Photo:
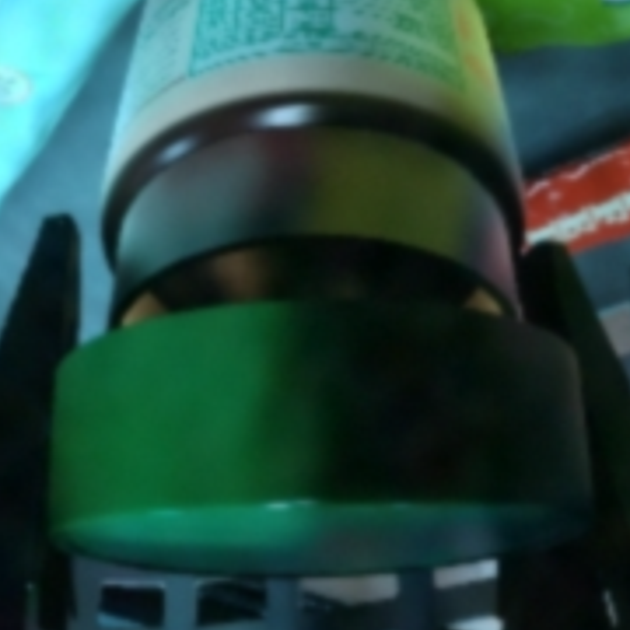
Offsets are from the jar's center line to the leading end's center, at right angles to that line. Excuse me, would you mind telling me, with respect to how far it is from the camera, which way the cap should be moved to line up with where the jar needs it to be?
Farther from the camera

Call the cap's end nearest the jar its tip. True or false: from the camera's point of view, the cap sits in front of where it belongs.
True

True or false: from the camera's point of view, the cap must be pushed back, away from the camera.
True

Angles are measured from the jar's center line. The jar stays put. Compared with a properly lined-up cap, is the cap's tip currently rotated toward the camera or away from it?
The tip is rotated 13.2° toward the camera.

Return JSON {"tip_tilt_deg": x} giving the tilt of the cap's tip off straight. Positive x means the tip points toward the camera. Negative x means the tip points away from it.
{"tip_tilt_deg": 13.2}
